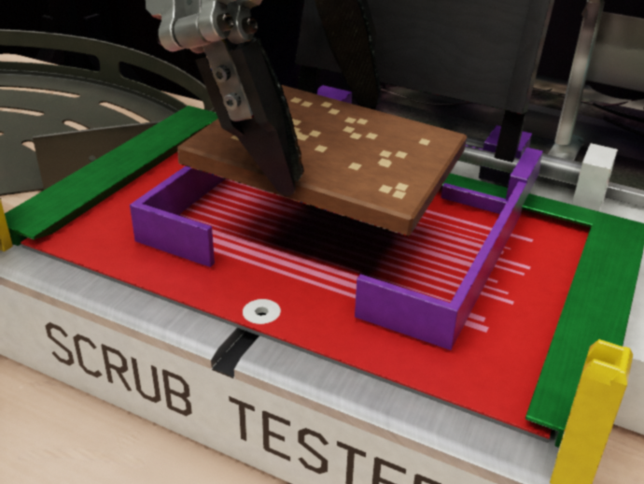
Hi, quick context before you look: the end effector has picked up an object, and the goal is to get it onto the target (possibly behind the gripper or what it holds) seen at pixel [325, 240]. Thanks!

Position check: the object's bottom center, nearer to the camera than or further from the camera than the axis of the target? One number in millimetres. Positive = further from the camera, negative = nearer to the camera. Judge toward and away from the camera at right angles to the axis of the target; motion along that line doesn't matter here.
+6

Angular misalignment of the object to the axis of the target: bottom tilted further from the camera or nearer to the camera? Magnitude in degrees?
1° further

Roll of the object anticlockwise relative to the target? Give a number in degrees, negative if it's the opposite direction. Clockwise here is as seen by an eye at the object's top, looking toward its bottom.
+3

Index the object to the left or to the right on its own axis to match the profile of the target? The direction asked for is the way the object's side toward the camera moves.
Left

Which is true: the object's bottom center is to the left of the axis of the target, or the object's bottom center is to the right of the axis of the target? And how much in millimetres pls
1 mm right

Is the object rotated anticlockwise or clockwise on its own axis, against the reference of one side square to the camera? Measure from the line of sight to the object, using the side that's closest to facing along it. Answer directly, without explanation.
Clockwise

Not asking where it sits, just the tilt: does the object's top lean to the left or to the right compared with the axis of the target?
Right

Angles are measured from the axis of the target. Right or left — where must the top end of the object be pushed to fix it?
It must be pushed to the left.

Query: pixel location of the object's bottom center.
(329, 158)

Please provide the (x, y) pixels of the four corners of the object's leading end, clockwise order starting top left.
(176, 165), (269, 97), (464, 151), (409, 238)

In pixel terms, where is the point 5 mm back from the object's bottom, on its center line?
(329, 147)

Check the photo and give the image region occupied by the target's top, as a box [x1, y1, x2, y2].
[34, 131, 589, 429]

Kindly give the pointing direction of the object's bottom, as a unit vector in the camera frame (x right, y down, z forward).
[-0.10, 0.83, 0.55]

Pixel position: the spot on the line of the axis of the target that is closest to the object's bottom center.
(327, 164)

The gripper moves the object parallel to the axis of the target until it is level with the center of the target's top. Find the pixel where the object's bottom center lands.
(326, 233)
